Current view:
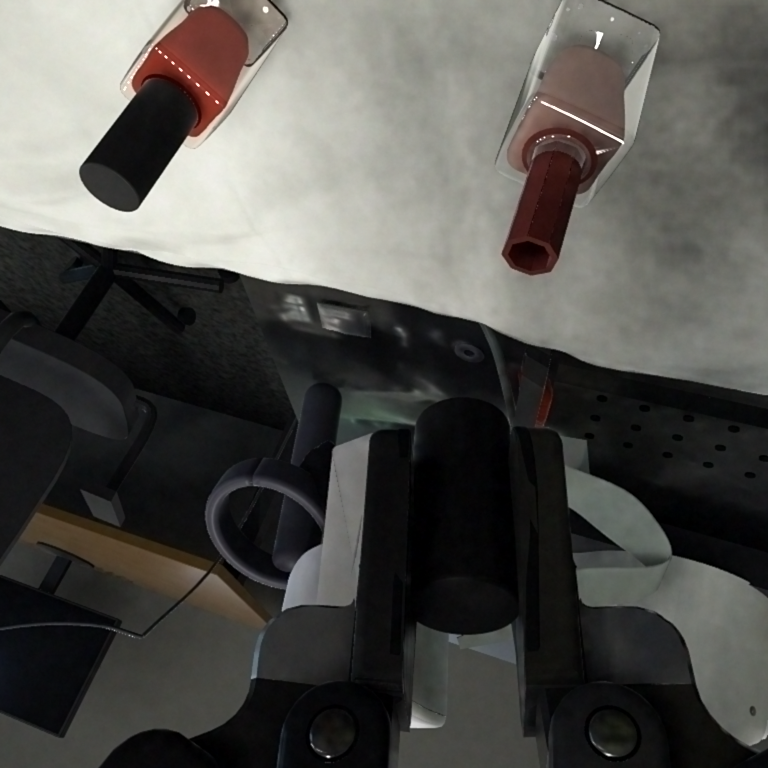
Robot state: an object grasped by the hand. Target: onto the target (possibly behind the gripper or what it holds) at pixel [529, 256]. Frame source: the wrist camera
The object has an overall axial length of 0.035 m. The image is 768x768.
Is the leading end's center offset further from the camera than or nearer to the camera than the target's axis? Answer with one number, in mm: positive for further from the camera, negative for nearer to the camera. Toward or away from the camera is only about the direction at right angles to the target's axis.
-9.3
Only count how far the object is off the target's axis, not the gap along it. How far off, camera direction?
9.3 mm too close to the camera.
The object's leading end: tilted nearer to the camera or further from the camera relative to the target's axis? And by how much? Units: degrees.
18 degrees further
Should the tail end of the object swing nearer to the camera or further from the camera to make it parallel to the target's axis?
Further
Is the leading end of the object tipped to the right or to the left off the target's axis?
Left
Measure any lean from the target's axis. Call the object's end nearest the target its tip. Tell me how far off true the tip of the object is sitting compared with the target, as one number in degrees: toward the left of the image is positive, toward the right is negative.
13°
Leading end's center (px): [462, 429]
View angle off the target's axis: 49 degrees
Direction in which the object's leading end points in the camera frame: [0.08, -0.69, 0.72]
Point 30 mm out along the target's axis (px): [496, 366]
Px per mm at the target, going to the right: 4.5
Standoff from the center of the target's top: 50.5 mm
